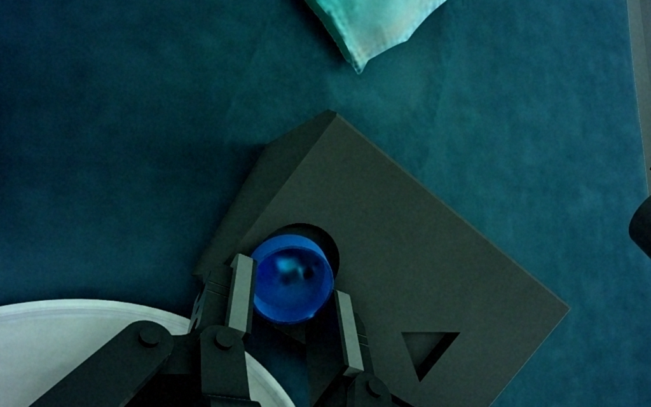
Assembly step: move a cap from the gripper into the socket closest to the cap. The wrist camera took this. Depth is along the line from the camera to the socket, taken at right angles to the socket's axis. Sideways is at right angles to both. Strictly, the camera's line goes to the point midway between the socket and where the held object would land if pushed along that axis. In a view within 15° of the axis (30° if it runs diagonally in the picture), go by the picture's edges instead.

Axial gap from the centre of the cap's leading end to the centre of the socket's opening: 2.7 mm
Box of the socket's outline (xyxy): [253, 223, 339, 305]
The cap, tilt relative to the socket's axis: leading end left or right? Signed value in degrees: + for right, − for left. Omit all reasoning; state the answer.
4
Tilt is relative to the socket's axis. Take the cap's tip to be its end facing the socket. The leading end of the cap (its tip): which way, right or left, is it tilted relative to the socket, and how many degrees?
Right, 4°
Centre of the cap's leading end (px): (287, 272)
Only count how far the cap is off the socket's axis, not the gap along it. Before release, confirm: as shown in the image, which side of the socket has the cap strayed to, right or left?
Left
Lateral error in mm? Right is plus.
-4.5 mm
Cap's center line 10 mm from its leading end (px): (290, 285)
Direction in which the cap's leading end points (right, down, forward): [-0.20, -0.29, 0.94]
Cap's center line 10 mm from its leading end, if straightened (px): (292, 284)
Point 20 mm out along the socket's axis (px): (309, 288)
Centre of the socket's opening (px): (297, 265)
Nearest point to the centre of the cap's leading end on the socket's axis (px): (298, 268)
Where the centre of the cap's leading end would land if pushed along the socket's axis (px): (285, 269)
